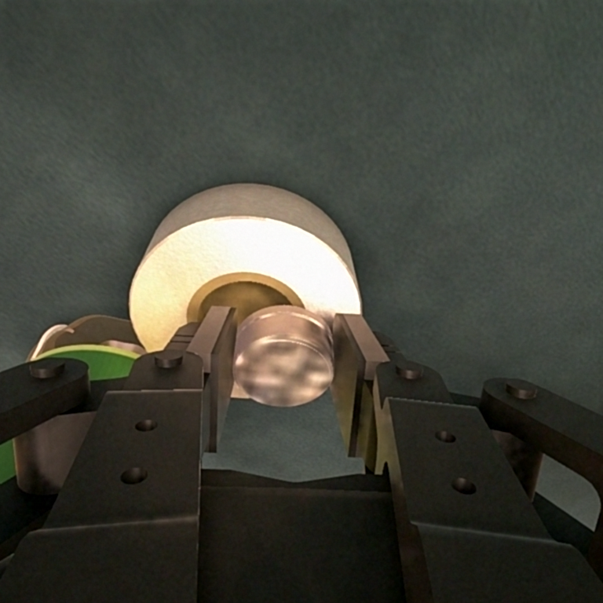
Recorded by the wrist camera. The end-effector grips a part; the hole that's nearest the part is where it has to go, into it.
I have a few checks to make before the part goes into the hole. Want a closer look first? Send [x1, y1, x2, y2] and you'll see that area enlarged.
[140, 200, 430, 490]
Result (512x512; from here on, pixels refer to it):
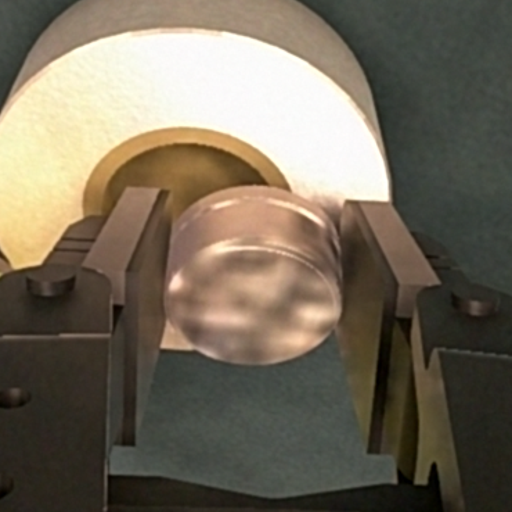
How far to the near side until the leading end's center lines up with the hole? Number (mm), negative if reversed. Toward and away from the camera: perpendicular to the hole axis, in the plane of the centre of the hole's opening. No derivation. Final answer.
3.0
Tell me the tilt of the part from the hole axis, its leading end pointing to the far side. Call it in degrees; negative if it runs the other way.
0
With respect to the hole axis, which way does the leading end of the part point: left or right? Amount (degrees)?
0°
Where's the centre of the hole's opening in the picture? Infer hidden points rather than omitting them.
(189, 215)
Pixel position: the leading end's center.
(254, 253)
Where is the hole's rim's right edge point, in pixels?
(276, 219)
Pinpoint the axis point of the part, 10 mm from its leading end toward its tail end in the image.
(253, 297)
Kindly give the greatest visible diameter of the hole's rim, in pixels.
176
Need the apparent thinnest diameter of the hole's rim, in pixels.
135
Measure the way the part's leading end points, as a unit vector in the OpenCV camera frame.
[-0.02, -0.60, 0.80]
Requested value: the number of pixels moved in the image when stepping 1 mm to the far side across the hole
4.7
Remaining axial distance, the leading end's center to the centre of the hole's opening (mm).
5.2 mm
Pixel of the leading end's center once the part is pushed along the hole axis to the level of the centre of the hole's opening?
(254, 232)
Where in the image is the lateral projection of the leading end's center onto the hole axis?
(187, 236)
